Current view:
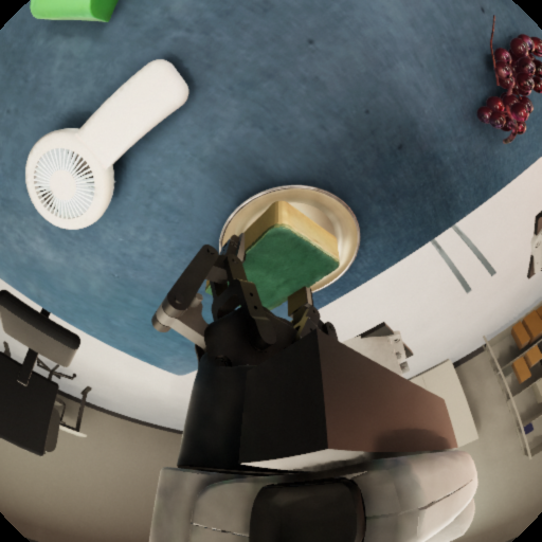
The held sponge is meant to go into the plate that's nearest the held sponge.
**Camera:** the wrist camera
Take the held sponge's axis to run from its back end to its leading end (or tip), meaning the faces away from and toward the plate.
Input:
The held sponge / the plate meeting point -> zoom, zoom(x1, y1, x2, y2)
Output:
zoom(70, 60, 380, 370)
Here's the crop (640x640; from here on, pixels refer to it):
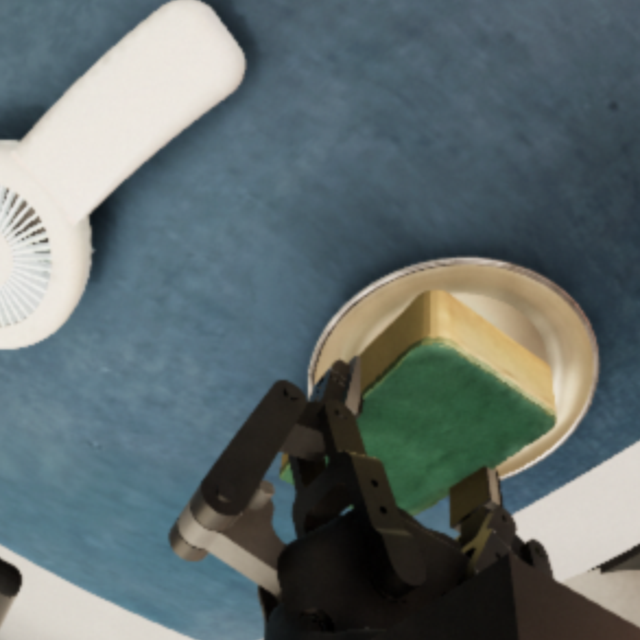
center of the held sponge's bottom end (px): (411, 400)
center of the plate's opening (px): (457, 395)
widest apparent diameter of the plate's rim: 281 px
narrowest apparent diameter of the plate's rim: 218 px
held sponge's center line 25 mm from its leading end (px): (410, 446)
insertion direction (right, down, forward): [-0.07, -0.69, 0.72]
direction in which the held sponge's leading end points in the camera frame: [0.02, -0.79, 0.62]
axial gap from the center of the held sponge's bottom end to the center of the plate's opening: 12.7 mm
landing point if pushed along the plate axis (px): (410, 382)
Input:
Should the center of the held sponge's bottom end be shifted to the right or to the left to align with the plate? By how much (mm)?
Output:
right, 20.8 mm
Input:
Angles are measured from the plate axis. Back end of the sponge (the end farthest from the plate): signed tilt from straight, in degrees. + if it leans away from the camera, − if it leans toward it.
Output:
7.1°
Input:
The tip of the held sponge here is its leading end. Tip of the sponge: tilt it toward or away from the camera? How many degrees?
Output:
Away, 7.1°
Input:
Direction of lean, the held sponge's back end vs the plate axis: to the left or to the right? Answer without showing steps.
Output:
left
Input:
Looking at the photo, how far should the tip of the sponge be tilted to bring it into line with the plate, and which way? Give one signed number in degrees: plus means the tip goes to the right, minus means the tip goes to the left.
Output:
-6.1°
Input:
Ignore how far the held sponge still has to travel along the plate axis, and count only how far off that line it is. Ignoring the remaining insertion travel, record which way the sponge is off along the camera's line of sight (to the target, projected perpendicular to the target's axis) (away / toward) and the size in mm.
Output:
Toward, 11.6 mm
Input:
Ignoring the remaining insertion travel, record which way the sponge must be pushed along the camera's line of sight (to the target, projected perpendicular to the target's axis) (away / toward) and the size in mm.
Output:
Away, 11.6 mm
